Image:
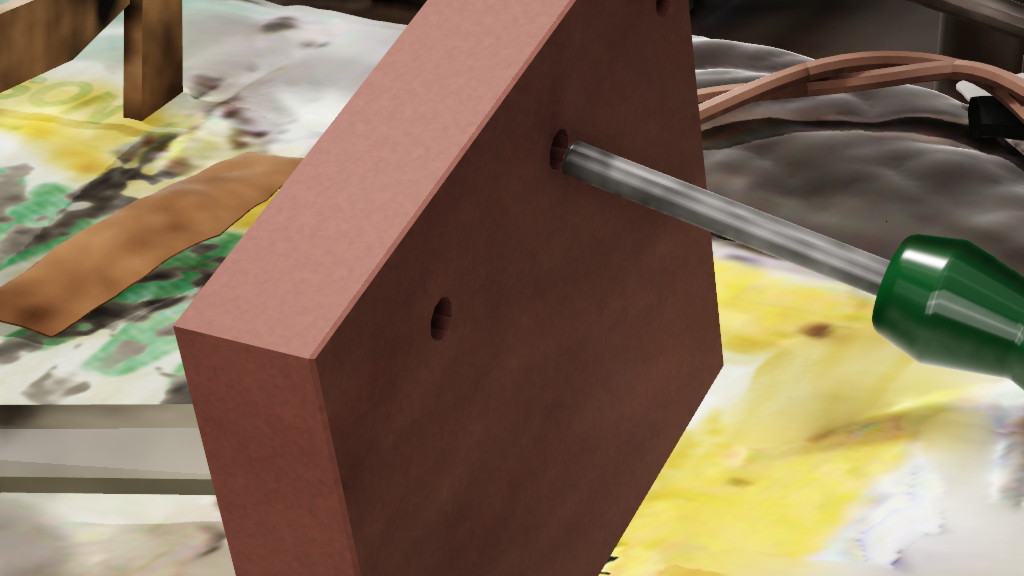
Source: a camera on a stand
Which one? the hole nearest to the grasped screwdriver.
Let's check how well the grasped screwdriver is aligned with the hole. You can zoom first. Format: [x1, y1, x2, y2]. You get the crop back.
[500, 20, 770, 290]
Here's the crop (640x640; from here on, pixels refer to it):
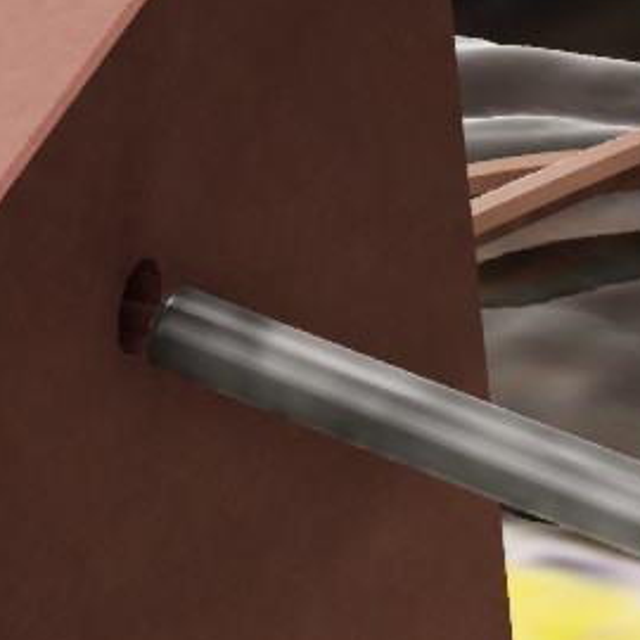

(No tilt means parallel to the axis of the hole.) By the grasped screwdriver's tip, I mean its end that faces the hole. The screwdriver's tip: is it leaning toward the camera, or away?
toward

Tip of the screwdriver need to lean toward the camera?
No

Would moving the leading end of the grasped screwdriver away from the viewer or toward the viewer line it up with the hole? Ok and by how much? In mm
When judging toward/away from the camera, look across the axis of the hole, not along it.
0.6 mm toward

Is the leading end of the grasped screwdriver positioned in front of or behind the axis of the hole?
Behind

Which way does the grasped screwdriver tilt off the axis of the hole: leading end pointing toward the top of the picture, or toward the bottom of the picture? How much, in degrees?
9° up

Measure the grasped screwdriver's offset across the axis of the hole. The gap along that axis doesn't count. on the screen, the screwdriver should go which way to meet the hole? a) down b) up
b

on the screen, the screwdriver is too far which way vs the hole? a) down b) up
a
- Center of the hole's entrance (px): (139, 307)
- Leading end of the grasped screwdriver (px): (160, 323)
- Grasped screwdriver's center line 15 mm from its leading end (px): (389, 412)
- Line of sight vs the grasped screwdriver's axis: 74°
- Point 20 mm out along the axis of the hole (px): (449, 372)
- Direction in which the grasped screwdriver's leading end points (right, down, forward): [-0.89, -0.36, 0.27]
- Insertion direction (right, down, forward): [-0.90, -0.20, 0.39]
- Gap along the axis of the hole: 1.3 mm
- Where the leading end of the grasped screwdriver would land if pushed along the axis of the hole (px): (141, 319)
